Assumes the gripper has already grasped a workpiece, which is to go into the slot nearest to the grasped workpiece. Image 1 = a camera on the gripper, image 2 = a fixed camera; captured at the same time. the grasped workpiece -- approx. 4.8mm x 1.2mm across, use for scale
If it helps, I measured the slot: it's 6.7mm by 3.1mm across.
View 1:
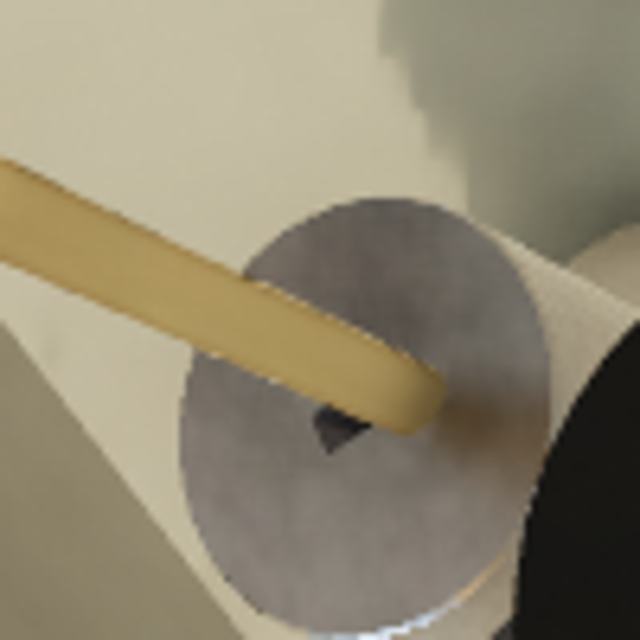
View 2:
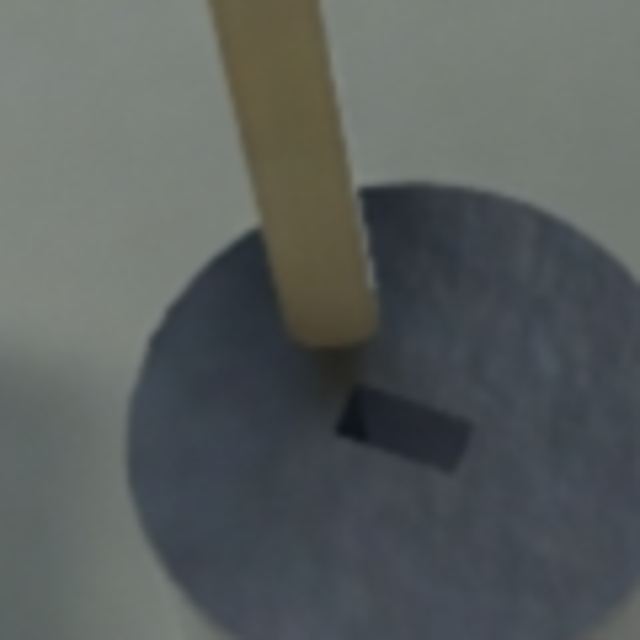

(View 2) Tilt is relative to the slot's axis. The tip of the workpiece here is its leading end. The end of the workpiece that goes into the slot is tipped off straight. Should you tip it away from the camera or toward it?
away
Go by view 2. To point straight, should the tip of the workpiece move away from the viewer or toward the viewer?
away
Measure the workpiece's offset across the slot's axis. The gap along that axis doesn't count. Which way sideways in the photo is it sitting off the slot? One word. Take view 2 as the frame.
left
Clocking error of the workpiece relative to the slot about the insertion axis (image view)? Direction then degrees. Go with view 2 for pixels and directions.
CCW 25 deg
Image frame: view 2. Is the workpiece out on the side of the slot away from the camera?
Yes
